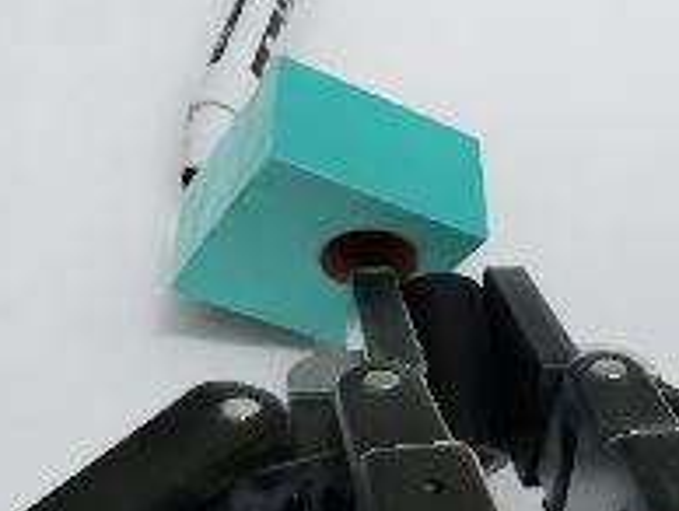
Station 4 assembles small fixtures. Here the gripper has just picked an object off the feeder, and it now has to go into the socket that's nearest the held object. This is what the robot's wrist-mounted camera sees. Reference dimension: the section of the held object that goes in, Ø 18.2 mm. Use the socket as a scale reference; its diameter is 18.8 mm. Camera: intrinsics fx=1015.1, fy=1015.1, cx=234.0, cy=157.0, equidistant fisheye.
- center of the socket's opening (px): [369, 260]
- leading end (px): [436, 295]
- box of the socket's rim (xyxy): [319, 229, 419, 289]
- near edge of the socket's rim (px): [367, 229]
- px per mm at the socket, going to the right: 5.3
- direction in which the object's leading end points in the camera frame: [-0.01, -0.78, 0.62]
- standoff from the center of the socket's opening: 11.6 mm
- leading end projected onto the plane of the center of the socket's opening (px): [433, 243]

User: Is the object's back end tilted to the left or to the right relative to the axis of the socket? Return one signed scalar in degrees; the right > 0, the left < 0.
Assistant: 4.8

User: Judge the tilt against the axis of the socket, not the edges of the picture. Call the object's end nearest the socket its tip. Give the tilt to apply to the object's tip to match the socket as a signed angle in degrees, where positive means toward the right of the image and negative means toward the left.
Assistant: +4.8°

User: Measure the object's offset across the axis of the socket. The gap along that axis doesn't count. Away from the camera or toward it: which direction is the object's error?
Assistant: Toward the camera.

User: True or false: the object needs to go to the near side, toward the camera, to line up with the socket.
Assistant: False
